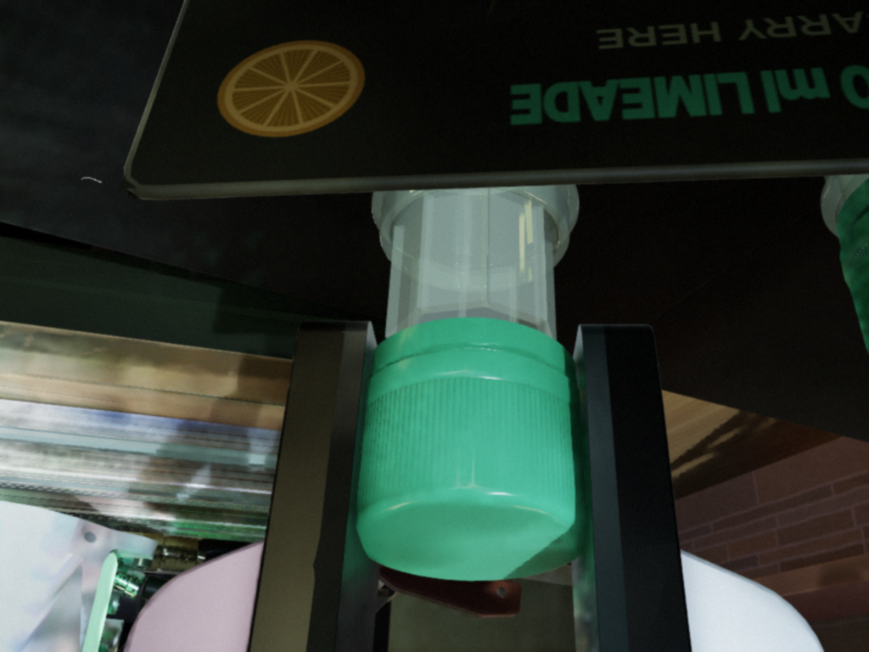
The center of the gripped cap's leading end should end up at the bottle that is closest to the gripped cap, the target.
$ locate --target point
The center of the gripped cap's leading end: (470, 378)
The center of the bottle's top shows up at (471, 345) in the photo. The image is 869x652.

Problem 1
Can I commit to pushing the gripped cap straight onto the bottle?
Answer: Not yet. Swing the gripped cap's back end 5.7 deg away from the viewer, pivoting on its leading end. Then slide it straight on.
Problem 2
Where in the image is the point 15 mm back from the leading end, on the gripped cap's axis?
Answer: (469, 501)
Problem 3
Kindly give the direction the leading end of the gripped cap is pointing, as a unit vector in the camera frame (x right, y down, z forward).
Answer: [0.03, -0.81, 0.58]
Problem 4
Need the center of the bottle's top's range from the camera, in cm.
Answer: 9.0 cm
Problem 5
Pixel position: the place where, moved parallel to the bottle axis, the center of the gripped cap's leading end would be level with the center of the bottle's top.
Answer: (470, 347)
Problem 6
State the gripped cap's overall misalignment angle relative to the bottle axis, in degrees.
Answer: 5.8 deg
